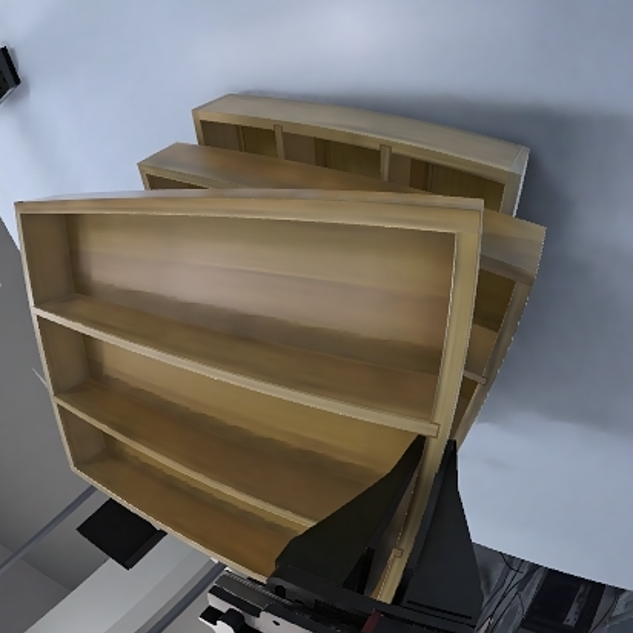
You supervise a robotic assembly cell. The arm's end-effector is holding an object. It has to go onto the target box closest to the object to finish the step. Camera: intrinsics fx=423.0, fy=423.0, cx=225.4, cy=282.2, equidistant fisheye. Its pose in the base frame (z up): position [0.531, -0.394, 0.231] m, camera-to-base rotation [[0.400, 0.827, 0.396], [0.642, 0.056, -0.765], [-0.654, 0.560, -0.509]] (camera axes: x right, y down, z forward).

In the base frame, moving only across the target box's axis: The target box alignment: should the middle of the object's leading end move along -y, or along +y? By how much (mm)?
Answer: -y, 1 mm
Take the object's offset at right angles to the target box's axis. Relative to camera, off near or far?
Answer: Near
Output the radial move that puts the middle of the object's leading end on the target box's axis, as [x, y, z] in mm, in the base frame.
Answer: [23.0, -1.3, 0.0]
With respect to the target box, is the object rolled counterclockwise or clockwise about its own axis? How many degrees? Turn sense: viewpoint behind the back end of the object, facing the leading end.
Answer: counterclockwise, 8.9°
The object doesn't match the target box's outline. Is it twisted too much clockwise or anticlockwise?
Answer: anticlockwise
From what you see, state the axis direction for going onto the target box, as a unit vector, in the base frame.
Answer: [0.00, 0.00, -1.00]
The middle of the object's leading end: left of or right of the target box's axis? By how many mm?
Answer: left, 17 mm
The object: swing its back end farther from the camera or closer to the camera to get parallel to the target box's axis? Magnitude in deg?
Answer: farther, 23.0°
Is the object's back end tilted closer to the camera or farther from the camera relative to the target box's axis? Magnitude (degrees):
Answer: closer, 23.0°
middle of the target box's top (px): [297, 338]
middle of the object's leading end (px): [218, 381]
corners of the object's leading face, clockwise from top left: [63, 193], [483, 199], [402, 576], [106, 447]
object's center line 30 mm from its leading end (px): [183, 406]
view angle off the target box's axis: 57.7°
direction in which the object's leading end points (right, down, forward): [0.58, -0.26, 0.77]
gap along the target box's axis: 67 mm
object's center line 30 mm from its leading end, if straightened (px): [180, 418]
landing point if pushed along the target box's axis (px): [288, 310]
